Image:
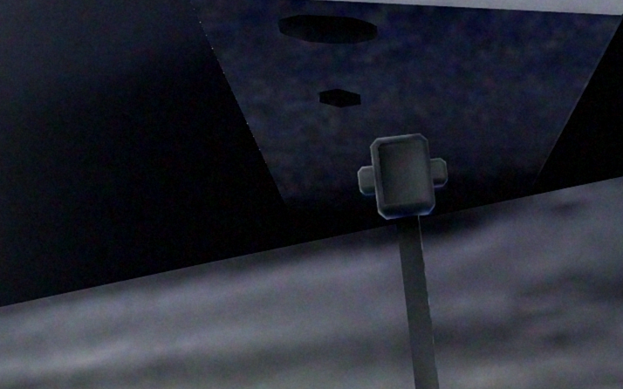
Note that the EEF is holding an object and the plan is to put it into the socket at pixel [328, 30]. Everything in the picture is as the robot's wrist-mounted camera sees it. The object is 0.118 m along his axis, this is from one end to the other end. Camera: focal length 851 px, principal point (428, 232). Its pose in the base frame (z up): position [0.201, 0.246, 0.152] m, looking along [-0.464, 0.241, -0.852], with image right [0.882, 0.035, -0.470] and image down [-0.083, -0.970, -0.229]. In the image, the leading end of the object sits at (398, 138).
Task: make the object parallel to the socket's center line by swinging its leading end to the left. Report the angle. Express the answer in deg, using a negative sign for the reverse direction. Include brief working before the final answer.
Leading end at (398, 138)
20 mm back along its center line: (409, 299)
If it were straight, that would be at (391, 297)
The difference has a component of 19.8 px to the right
At about 8.33 px/mm, that's 19.8 / 8.33 = 2.4 mm
Its rear end leans asin(2.4 / 20) = 7° that way, so its leading end points to the left
Answer: -7
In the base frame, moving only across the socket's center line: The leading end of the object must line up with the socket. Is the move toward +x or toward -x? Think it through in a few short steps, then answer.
Move to the right ≈ -9.6 mm, along [0.83, 0.00, -0.55]
Move away from the viewer ≈ 0.9 mm, along [-0.55, 0.00, -0.83]
x: -9.6 × 0.83 + 0.9 × -0.55 = -8.5 mm
Answer: -x
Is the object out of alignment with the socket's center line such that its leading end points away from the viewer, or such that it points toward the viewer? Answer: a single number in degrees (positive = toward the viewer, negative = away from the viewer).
7
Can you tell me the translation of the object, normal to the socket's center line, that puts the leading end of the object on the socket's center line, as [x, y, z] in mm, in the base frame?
[-8.5, 0.0, 4.6]
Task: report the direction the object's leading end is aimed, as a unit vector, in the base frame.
[-0.03, 0.99, 0.17]
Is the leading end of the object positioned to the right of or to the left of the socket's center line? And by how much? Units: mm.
Right, 9.6 mm
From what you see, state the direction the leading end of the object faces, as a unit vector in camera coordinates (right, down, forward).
[-0.07, -0.99, 0.11]
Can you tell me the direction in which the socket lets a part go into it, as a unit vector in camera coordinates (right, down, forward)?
[0.04, -0.97, 0.24]
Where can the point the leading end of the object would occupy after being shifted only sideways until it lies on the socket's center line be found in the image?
(320, 135)
